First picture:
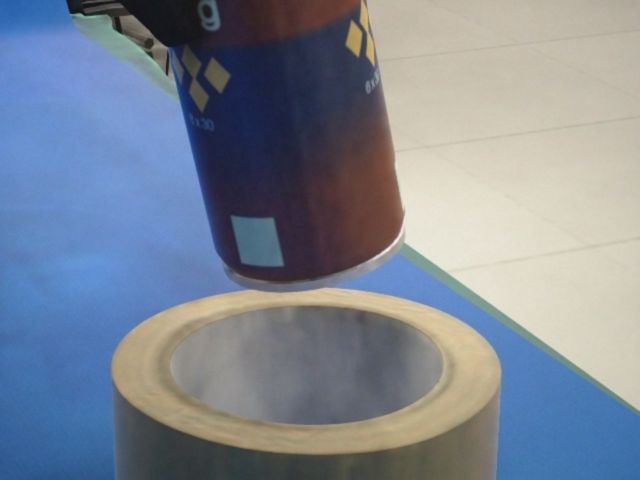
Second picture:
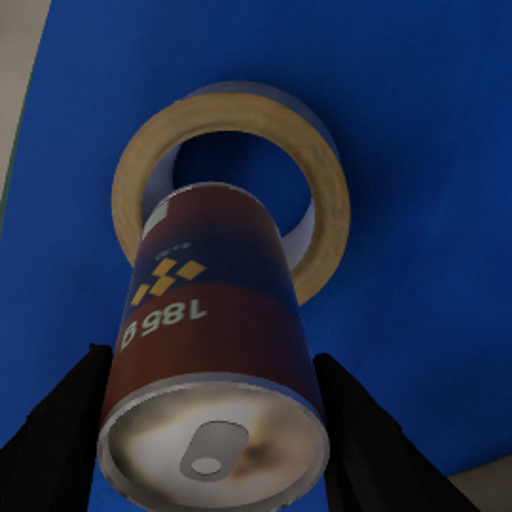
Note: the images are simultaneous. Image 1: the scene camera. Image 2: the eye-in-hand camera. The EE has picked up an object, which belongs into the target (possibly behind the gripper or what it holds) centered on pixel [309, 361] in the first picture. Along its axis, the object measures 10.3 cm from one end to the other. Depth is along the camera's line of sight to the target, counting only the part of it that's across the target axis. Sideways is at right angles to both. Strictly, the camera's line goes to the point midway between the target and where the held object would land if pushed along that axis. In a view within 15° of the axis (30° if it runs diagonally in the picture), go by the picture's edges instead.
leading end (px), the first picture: (314, 247)
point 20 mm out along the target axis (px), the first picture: (310, 294)
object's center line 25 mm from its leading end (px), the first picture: (296, 164)
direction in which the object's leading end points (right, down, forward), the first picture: [0.19, 0.89, 0.42]
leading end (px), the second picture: (210, 243)
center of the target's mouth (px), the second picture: (225, 215)
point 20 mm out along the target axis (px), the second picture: (217, 232)
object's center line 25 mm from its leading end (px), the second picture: (211, 278)
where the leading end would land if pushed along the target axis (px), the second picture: (225, 213)
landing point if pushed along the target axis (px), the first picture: (311, 361)

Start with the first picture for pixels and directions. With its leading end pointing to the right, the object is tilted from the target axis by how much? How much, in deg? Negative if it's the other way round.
12

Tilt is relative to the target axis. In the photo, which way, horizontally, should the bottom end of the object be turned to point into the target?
Left

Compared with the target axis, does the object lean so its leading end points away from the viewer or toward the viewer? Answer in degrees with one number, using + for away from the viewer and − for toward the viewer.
4

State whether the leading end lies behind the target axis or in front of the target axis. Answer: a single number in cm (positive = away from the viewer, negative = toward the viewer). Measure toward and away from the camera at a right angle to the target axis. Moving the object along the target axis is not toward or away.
-0.02
